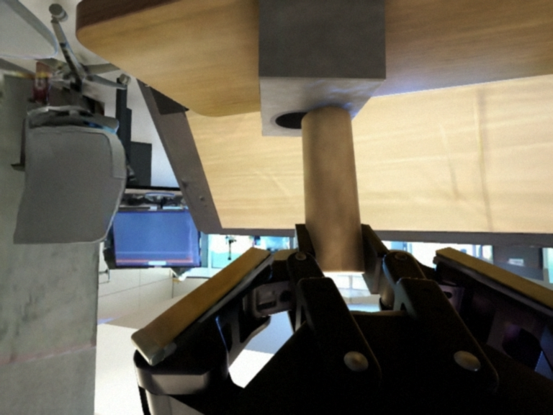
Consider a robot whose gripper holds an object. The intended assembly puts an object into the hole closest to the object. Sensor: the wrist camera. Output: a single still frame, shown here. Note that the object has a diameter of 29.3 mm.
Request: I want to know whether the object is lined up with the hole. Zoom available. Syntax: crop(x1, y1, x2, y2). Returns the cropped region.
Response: crop(180, 70, 450, 340)
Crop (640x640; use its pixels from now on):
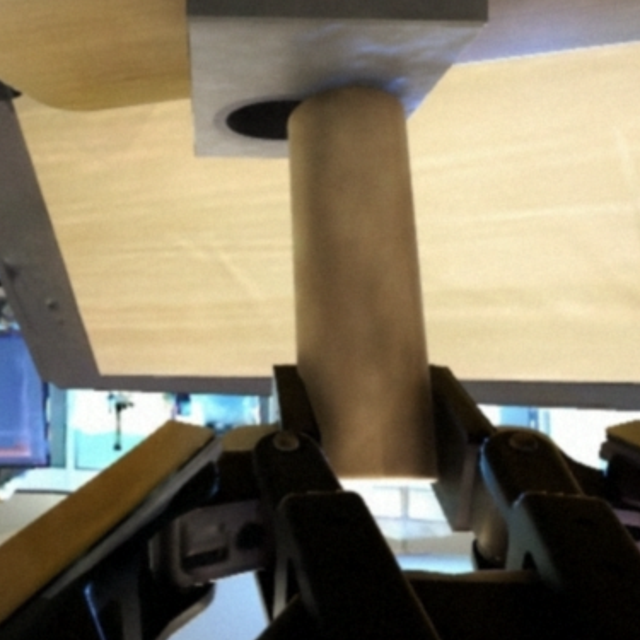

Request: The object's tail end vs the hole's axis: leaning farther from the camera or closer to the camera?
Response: closer

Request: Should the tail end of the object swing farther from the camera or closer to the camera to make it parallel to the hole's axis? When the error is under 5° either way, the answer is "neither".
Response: farther

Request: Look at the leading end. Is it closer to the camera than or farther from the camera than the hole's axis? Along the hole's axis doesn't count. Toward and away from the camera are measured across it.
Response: closer

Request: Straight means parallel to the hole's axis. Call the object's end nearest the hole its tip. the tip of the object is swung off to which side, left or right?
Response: left

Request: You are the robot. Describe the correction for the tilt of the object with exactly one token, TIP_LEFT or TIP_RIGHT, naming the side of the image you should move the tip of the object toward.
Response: TIP_RIGHT
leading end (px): [345, 119]
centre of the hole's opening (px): [283, 121]
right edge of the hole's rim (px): [341, 119]
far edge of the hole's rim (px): [285, 139]
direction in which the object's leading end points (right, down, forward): [-0.01, -0.96, 0.28]
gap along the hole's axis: 3.3 mm
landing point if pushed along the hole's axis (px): [345, 107]
